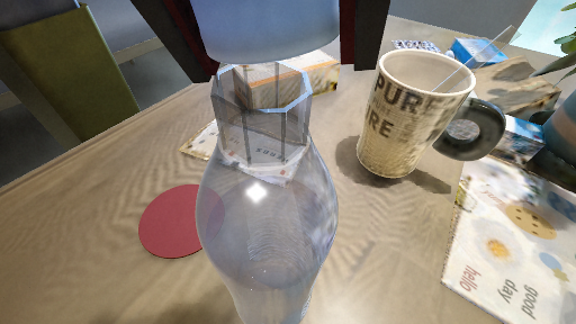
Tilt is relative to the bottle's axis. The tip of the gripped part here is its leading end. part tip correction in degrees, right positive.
-10
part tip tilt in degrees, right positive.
10
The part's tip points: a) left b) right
b
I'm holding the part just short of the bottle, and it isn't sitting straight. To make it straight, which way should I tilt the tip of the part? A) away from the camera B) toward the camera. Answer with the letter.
A
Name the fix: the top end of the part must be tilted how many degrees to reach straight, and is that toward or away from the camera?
8 degrees toward the camera
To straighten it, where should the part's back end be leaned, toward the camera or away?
It should be leaned toward the camera.
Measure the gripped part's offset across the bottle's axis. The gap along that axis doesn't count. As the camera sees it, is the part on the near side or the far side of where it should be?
the far side
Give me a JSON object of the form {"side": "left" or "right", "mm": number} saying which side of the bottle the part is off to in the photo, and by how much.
{"side": "right", "mm": 3}
